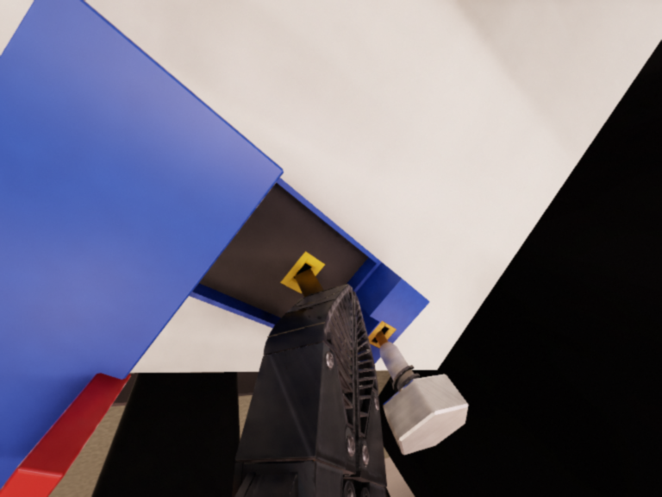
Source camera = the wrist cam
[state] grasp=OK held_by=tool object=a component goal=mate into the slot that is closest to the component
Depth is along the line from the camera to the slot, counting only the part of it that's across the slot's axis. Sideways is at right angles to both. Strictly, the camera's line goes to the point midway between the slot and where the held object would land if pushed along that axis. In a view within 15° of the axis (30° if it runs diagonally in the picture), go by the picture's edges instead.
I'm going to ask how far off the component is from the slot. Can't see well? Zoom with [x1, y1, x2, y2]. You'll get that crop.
[240, 220, 340, 320]
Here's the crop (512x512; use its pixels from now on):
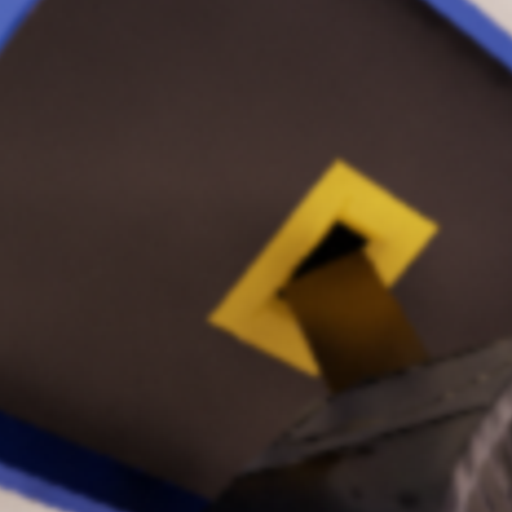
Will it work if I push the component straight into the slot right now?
Not yet. Roll the component 31° counterclockwise, as seen from its rear end. Then guide it straight in.
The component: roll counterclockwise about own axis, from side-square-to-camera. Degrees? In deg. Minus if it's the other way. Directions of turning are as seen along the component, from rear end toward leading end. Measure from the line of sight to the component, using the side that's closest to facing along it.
-5
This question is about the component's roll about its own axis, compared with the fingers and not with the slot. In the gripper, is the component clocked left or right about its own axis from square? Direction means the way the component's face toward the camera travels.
right
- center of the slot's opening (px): [326, 273]
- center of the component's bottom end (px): [326, 280]
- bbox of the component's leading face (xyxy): [279, 247, 372, 312]
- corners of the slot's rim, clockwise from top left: [340, 215], [384, 243], [312, 329], [266, 304]
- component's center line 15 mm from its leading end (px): [363, 345]
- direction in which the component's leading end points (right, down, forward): [-0.38, -0.41, 0.83]
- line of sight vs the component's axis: 35°
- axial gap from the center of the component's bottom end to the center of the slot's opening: 1 mm
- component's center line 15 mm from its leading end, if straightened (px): [362, 344]
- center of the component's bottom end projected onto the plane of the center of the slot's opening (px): [325, 277]
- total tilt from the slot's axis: 1°
